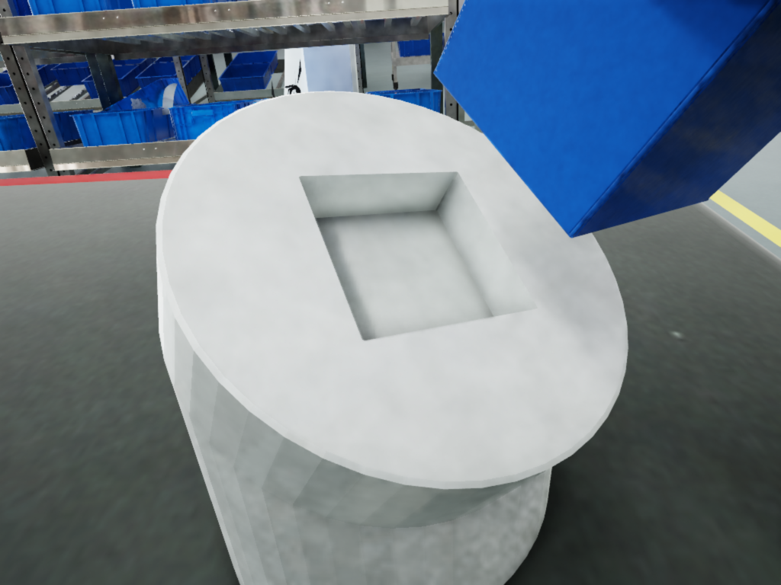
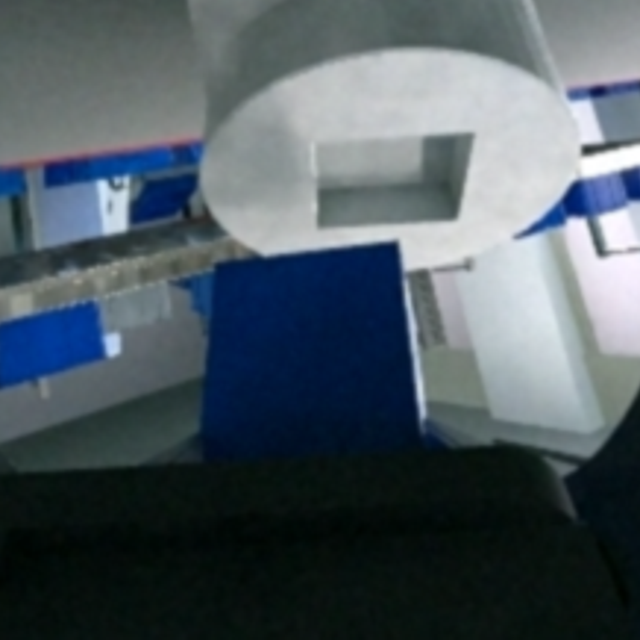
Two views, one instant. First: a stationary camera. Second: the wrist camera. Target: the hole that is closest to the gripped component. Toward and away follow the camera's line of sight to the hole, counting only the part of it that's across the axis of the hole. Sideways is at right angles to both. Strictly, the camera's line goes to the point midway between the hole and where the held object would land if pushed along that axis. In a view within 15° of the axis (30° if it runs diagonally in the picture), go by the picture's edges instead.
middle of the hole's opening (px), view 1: [418, 242]
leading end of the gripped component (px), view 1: [573, 138]
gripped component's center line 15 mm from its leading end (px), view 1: [621, 72]
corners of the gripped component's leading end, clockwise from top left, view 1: [431, 72], [575, 70], [707, 201], [570, 239]
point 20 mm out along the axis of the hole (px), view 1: [452, 179]
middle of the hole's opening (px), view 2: [390, 184]
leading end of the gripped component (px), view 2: [321, 291]
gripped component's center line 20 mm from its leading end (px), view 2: [323, 373]
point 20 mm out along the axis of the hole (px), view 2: [398, 246]
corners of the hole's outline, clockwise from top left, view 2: [311, 142], [475, 132], [457, 220], [317, 229]
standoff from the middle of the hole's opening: 32.9 mm
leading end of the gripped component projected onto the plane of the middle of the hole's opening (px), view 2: [316, 183]
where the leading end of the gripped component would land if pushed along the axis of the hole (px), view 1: [497, 243]
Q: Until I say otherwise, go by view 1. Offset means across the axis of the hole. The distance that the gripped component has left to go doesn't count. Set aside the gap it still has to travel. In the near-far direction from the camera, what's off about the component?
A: It's too far from the camera.
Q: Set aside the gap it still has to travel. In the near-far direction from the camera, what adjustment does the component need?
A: Move it nearer the camera.
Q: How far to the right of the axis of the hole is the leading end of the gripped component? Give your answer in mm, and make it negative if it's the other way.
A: 16.1
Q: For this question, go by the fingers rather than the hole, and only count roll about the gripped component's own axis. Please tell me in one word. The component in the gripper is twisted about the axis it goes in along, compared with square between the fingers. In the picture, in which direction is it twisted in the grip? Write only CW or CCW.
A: CCW
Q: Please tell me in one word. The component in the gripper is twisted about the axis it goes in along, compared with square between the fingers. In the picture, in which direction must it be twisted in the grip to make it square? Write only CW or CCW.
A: CW
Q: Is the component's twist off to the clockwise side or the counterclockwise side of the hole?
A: counterclockwise
